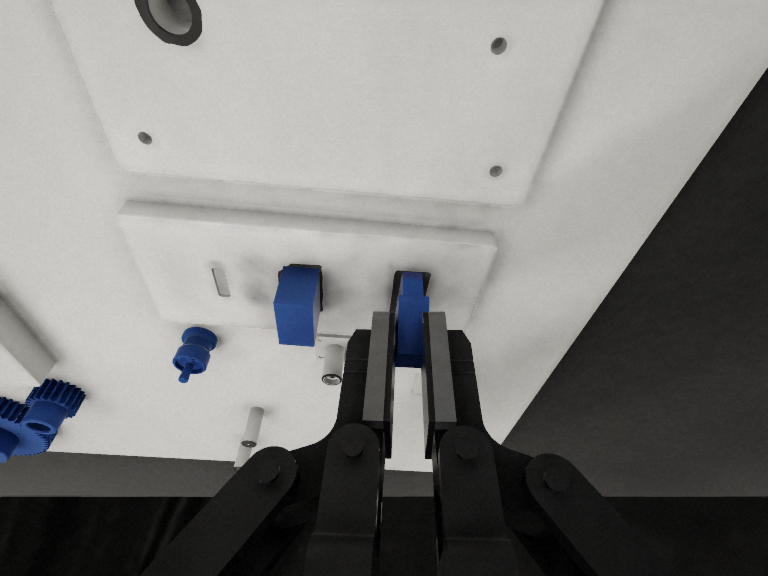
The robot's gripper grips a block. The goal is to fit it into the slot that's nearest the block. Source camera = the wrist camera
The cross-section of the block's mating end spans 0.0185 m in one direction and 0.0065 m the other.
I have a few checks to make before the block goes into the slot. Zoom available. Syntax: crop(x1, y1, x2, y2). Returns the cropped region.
crop(350, 210, 520, 380)
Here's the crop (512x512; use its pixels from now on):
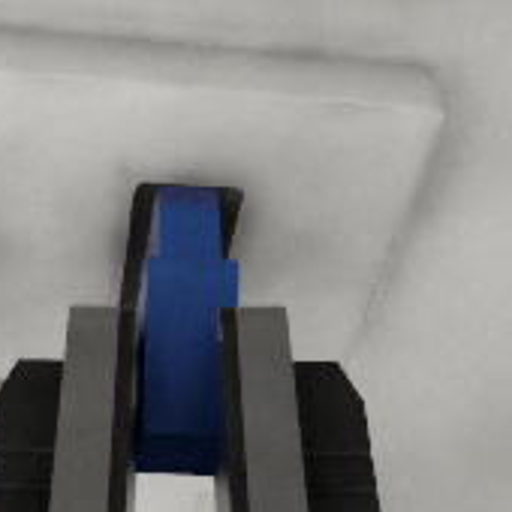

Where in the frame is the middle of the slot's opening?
(176, 259)

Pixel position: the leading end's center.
(177, 235)

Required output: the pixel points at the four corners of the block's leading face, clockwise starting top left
(158, 185), (218, 189), (194, 280), (140, 277)

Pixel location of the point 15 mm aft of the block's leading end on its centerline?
(179, 353)

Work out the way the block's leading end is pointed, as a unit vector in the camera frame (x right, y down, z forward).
[0.02, -0.83, 0.56]

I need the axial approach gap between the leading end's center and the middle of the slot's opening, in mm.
1.7

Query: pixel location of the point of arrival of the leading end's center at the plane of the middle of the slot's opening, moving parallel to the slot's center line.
(177, 224)

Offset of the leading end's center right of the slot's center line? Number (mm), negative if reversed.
0.2

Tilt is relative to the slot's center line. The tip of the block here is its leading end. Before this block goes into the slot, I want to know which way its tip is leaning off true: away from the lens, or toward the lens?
Toward the lens

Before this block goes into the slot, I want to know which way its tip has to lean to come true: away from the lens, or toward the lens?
Away from the lens

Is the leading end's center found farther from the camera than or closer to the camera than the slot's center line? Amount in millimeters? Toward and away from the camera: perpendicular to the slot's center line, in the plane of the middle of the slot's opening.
5.8 mm closer

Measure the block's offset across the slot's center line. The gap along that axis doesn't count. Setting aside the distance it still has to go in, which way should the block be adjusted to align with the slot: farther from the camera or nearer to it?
Farther

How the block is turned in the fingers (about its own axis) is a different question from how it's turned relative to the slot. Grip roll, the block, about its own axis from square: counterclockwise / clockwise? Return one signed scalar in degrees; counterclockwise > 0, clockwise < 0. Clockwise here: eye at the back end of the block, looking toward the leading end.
-6

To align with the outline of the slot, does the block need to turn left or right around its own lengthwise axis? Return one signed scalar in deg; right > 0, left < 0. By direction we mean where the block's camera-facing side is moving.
1

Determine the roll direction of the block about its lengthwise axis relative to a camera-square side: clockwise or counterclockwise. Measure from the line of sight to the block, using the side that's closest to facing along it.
clockwise
